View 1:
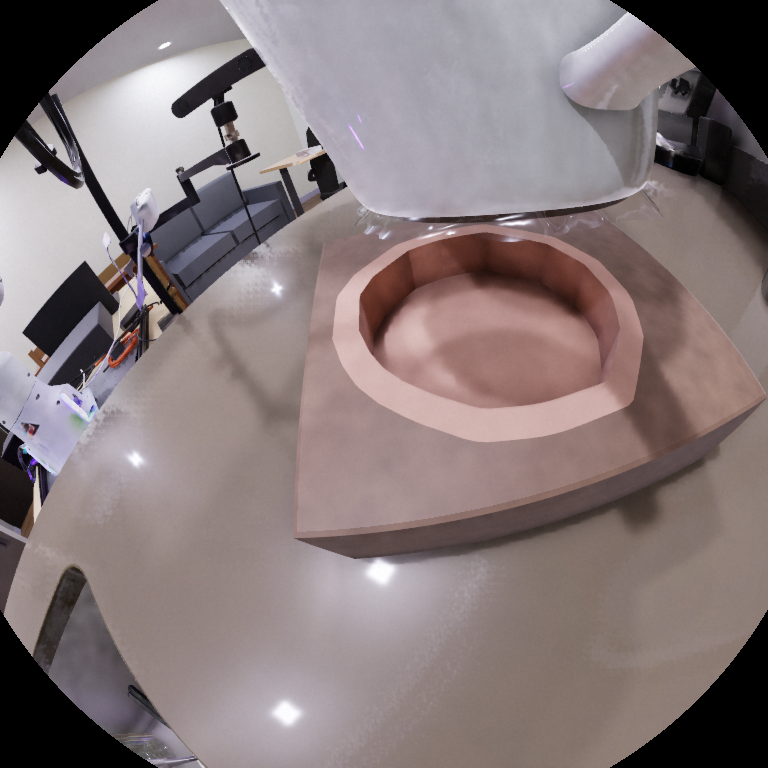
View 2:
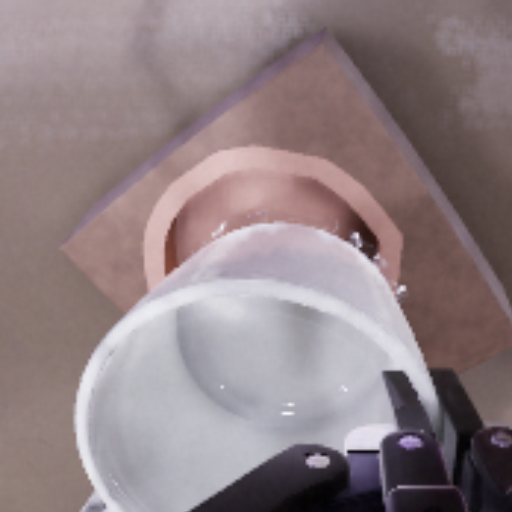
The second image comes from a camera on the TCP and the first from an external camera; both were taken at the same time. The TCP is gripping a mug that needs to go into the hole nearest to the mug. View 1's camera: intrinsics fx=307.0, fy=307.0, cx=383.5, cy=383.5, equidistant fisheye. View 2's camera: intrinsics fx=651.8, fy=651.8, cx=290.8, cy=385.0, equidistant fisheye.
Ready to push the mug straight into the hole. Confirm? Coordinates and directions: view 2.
Not yet. Tilt the mug's rear end 7.7 degrees to the far side, pivoting on its leading end. Move the mug 8.3 mm left. Then slide it straight in.
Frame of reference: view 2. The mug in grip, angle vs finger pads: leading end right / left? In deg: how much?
Right, 4.9 degrees
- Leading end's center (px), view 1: (504, 178)
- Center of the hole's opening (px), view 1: (492, 292)
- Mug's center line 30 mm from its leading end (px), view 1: (475, 68)
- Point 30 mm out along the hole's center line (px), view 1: (490, 196)
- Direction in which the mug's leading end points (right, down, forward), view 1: [0.33, 0.63, 0.71]
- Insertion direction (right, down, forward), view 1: [0.21, 0.60, 0.77]
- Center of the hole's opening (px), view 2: (270, 273)
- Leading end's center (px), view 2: (285, 328)
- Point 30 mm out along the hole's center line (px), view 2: (260, 318)
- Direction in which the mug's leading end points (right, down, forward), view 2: [0.08, -0.52, 0.85]
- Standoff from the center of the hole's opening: 32.9 mm
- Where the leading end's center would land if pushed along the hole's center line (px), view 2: (292, 278)
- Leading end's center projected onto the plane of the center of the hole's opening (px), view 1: (504, 279)
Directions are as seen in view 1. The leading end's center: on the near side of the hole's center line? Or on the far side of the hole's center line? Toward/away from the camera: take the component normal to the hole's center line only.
Far side
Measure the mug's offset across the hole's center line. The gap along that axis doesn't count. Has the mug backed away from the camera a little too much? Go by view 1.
Yes
